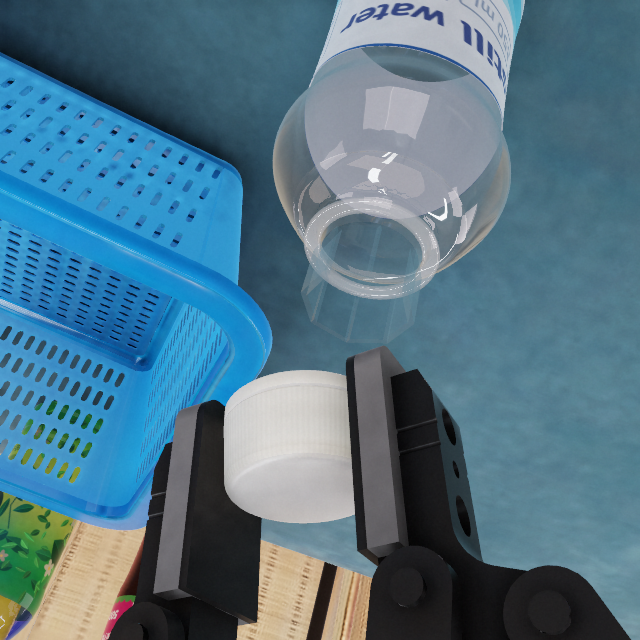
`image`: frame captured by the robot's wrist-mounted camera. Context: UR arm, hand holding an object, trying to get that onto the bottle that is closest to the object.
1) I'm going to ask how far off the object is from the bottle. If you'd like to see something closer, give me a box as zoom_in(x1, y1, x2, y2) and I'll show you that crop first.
zoom_in(180, 250, 540, 610)
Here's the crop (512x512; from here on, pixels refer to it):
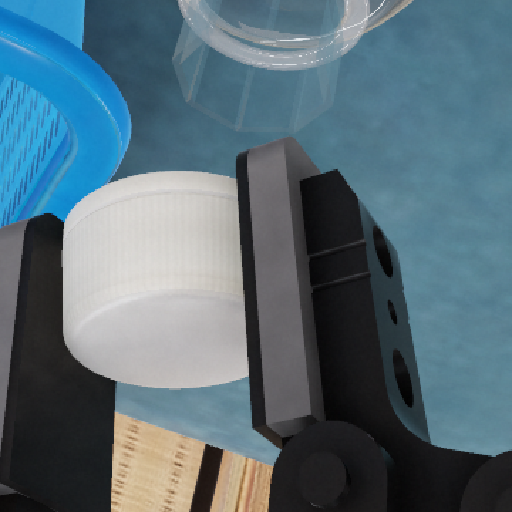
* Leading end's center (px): x=177, y=231
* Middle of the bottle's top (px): x=252, y=83
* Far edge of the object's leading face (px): x=165, y=285
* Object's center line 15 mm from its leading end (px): x=178, y=333
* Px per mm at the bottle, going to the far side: 4.2
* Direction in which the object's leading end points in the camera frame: [-0.02, -0.79, 0.62]
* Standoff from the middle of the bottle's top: 28.4 mm
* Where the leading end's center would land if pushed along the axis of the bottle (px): x=218, y=78
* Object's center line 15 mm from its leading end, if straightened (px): x=151, y=329
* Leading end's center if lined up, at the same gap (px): x=215, y=238
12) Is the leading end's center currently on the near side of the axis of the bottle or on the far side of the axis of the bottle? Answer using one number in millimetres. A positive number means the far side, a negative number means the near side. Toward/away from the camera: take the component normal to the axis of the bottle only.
+0.9
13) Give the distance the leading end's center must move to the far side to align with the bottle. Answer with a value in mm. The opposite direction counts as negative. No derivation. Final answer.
-0.9
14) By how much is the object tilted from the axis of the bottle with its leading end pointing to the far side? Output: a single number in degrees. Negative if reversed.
0
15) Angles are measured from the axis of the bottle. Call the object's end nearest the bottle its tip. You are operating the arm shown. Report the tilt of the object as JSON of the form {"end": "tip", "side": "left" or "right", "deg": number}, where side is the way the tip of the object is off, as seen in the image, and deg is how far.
{"end": "tip", "side": "left", "deg": 13}
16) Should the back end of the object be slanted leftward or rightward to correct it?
It should be slanted leftward.
